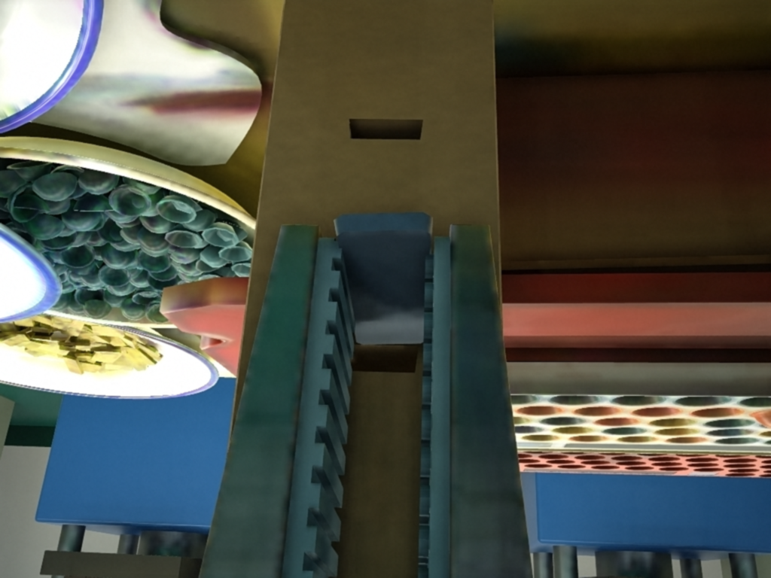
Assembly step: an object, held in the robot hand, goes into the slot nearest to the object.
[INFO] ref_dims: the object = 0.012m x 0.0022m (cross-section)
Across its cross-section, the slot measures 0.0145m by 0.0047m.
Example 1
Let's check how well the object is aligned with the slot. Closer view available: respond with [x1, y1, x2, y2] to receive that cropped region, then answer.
[270, 180, 540, 450]
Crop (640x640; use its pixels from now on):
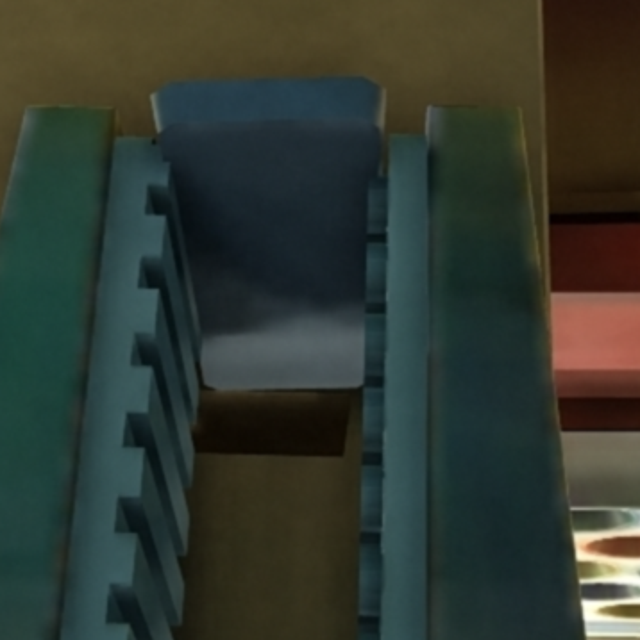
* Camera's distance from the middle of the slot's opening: 11.7 cm
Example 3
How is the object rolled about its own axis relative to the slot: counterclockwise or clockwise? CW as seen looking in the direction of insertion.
Counterclockwise
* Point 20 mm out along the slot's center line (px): (233,321)
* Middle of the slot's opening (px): (248,422)
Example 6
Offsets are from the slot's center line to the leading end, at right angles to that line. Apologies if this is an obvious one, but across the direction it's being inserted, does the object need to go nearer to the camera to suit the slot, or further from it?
nearer
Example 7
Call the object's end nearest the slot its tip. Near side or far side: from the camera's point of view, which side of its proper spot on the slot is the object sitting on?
Far side
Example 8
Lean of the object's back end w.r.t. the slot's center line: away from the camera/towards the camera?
Away
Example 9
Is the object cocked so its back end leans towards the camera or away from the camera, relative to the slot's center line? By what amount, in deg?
Away, 5°
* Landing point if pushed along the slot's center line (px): (289,398)
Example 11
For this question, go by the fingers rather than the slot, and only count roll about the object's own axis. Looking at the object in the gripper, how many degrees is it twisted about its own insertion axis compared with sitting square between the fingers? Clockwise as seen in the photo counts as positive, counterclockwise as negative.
-3°
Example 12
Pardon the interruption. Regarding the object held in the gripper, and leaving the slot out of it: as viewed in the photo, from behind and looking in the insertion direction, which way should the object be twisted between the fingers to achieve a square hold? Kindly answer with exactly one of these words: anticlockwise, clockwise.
clockwise
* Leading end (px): (287,376)
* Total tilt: 5°
